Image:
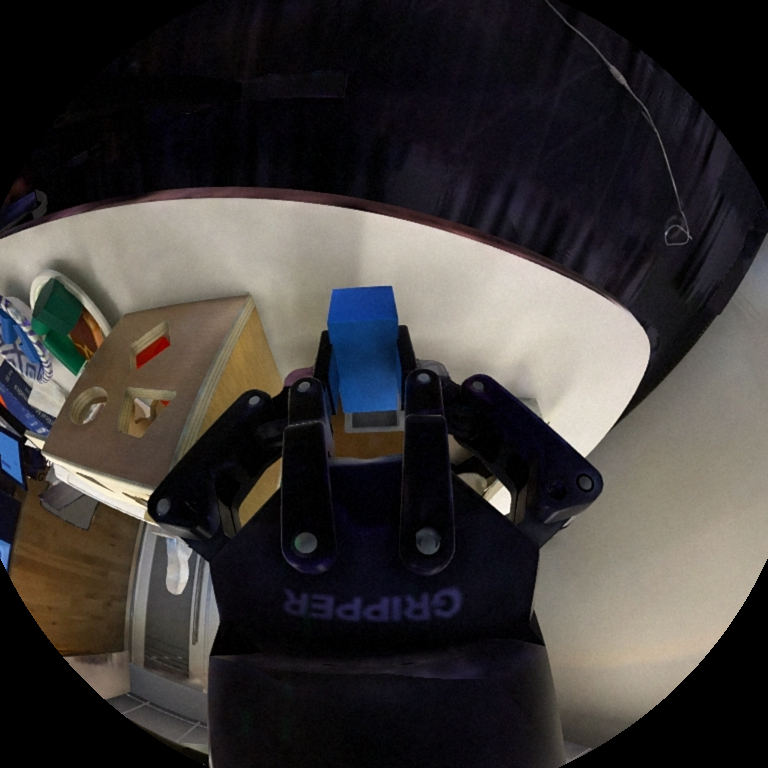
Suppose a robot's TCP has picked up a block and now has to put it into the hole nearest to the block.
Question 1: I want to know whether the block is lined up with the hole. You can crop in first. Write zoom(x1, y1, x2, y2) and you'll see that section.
zoom(270, 260, 500, 490)
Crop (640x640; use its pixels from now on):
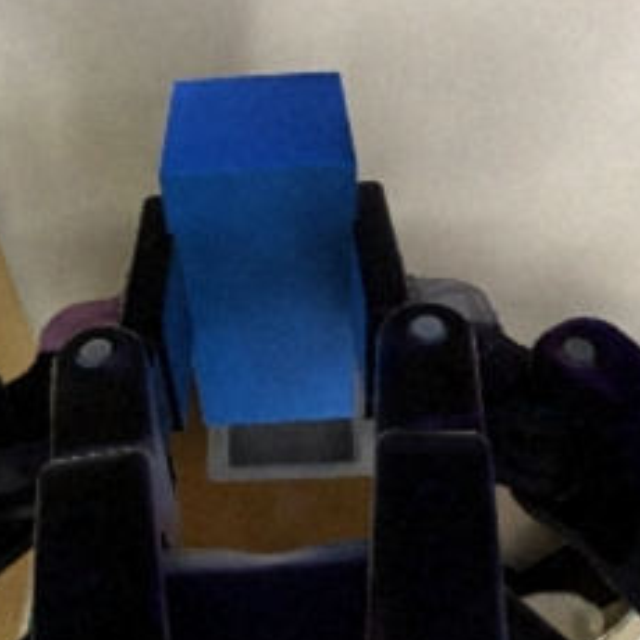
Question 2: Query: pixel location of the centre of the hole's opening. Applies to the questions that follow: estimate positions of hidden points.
(289, 400)
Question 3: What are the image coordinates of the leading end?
(276, 366)
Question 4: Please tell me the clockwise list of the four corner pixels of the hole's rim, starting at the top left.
(222, 342), (352, 337), (361, 462), (221, 467)
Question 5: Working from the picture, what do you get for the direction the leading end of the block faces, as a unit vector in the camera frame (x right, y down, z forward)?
[0.02, 0.69, 0.73]
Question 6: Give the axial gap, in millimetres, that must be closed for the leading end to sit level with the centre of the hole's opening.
18.4 mm
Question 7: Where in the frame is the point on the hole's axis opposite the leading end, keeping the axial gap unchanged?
(287, 364)
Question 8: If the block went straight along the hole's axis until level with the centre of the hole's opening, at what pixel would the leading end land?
(279, 402)
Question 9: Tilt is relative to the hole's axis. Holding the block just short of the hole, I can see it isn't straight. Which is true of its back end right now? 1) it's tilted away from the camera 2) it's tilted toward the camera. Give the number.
1
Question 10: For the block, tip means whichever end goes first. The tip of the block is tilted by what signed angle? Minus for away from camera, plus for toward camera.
+16°
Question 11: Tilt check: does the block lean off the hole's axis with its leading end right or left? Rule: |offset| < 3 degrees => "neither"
neither
